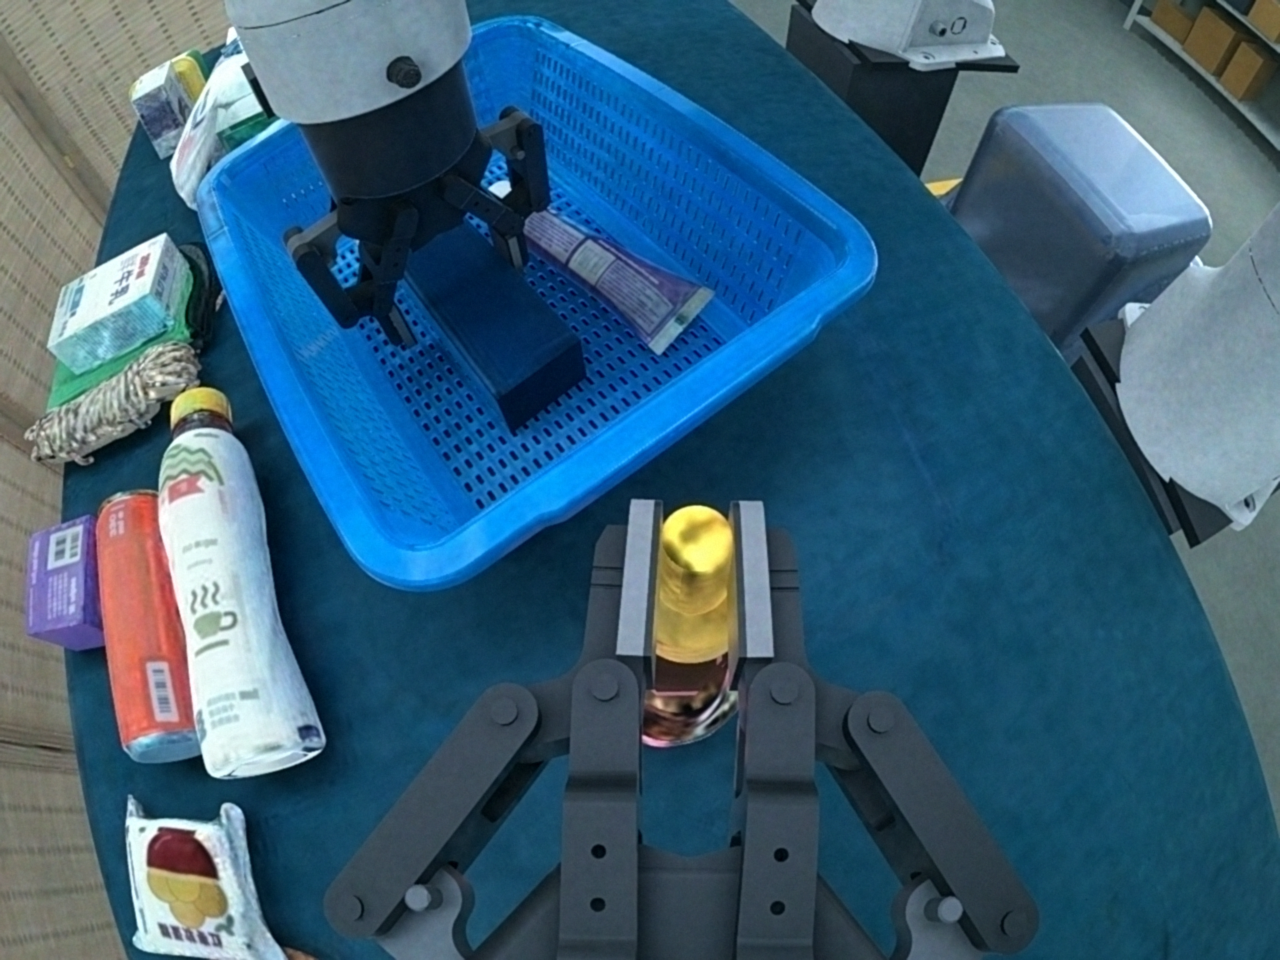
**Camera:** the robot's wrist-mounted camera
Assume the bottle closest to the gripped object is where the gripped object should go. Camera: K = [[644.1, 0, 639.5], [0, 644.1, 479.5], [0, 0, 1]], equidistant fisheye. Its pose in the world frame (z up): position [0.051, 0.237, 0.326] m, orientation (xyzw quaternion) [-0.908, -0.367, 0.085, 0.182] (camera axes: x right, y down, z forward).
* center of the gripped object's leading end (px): [689, 602]
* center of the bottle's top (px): [676, 643]
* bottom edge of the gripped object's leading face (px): [691, 663]
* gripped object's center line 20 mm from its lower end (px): [692, 577]
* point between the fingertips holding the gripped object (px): [695, 548]
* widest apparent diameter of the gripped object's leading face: 126 px
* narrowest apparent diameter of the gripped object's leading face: 119 px
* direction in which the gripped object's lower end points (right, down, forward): [0.03, 0.48, 0.88]
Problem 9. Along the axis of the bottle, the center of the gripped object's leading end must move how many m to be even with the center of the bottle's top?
Hard to tell when looking along the axis: roughly 0.0000 to 0.0090 m. A look from the side would help.
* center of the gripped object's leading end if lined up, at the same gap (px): [677, 640]
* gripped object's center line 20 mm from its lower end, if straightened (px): [693, 584]
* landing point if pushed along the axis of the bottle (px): [688, 606]
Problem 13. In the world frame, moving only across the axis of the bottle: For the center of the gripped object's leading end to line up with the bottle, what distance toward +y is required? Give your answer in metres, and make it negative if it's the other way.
-0.0102
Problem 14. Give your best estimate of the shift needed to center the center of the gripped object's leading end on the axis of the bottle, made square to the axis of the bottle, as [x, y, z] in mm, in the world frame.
[5.0, -10.2, 0.0]
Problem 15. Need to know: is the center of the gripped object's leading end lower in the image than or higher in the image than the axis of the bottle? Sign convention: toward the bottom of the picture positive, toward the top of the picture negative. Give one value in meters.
-0.0108
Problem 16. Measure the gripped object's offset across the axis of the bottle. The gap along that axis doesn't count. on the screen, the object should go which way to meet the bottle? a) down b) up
a
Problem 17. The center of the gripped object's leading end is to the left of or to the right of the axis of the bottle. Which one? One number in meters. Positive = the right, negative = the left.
0.0035
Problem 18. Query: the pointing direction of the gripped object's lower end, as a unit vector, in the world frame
[0.07, -0.06, -1.00]
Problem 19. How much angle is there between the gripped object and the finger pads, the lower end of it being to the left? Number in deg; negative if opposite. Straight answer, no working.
1
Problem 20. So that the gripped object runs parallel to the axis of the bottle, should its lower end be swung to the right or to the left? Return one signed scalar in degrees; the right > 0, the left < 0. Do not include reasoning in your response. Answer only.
-1
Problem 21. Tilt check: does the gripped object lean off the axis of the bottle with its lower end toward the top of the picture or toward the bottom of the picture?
down
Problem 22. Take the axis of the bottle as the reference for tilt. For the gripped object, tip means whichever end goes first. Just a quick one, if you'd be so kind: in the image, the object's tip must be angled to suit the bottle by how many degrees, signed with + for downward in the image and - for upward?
-5°
